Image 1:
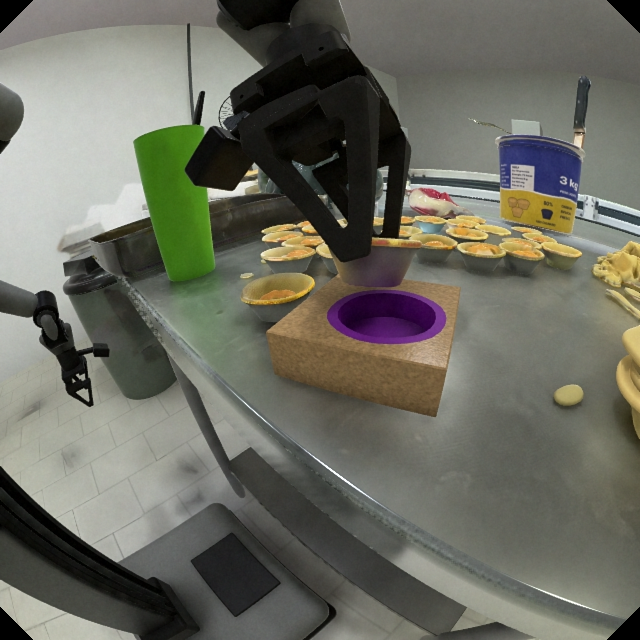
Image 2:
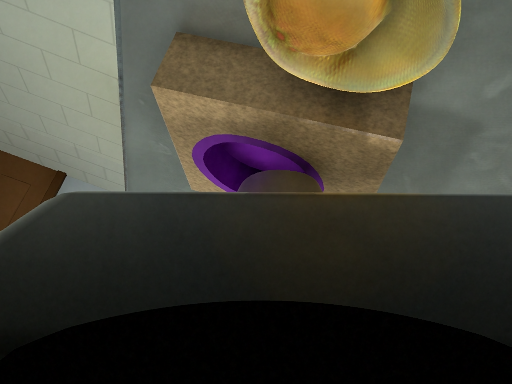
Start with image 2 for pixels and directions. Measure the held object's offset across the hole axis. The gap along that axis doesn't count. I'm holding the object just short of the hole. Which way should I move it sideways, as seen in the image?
Left.
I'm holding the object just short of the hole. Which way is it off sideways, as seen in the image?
Right.
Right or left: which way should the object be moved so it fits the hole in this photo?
left
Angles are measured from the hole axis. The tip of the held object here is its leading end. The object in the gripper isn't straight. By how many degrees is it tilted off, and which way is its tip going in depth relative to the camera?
4°, tip away from the camera
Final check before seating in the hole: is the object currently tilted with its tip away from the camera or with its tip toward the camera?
It is tilted with its tip 4° away from the camera.
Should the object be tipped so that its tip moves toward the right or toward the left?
Its tip should move toward the right.
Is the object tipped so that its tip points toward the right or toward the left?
Its tip points toward the left.
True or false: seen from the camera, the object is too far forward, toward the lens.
True
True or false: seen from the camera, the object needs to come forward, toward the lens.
False
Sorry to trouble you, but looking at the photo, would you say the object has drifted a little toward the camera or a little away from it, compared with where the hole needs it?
toward
